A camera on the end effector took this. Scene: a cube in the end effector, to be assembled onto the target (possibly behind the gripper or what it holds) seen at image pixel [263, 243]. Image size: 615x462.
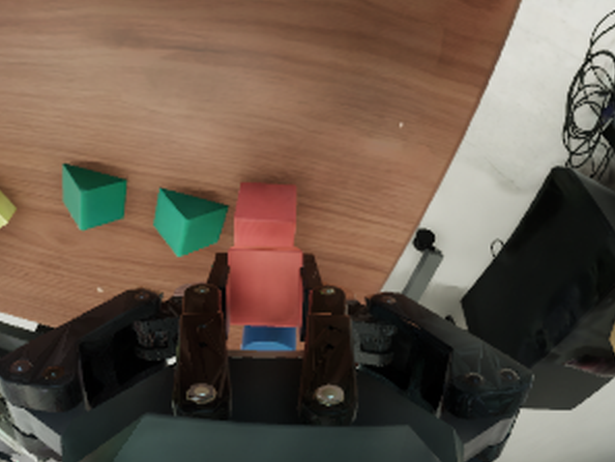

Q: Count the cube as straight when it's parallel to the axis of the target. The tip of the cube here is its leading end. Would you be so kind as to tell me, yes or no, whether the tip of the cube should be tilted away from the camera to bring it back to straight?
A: No
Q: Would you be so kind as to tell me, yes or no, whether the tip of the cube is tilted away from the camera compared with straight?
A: Yes
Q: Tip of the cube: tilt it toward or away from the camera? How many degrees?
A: Toward, 41°
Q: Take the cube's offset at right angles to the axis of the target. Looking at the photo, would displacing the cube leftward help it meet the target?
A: Yes
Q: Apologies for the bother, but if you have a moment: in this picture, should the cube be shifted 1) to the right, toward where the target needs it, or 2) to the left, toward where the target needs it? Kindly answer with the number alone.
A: 2
